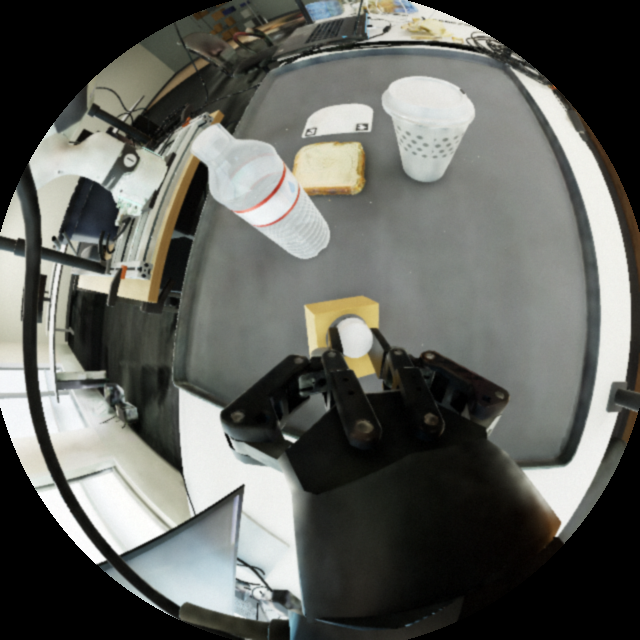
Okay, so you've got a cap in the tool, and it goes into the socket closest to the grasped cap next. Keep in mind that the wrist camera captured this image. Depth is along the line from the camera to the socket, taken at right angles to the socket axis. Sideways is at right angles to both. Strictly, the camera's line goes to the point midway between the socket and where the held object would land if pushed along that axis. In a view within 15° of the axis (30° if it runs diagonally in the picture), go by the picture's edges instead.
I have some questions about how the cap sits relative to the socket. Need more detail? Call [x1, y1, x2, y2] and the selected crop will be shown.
[290, 280, 390, 380]
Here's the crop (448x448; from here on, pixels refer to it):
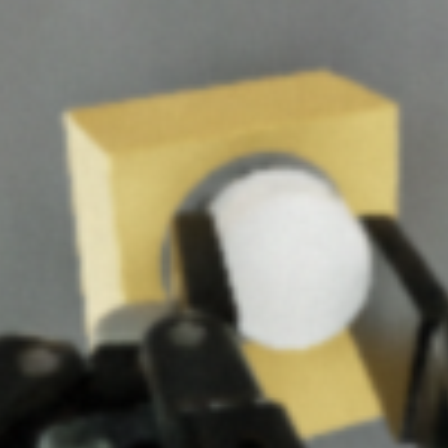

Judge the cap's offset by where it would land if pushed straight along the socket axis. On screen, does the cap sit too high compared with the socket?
Yes

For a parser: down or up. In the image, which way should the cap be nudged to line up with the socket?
down

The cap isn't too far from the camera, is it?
No, it isn't.

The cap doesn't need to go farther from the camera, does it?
Yes, it does.

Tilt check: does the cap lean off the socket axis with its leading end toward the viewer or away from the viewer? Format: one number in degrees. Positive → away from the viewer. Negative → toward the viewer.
15.8

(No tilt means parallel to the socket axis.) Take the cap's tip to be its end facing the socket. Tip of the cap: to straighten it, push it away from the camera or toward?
Toward

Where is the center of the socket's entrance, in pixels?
(258, 250)

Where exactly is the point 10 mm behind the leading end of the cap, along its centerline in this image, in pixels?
(287, 263)

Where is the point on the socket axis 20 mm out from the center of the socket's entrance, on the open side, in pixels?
(306, 294)

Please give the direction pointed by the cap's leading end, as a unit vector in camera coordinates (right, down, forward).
[-0.05, -0.20, 0.98]

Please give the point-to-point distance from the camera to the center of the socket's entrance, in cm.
19.0 cm

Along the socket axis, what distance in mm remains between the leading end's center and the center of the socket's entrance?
14.4 mm

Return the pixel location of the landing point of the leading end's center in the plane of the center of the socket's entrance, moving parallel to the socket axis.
(242, 218)

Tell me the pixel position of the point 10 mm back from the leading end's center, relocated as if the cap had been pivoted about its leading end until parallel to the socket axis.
(302, 269)
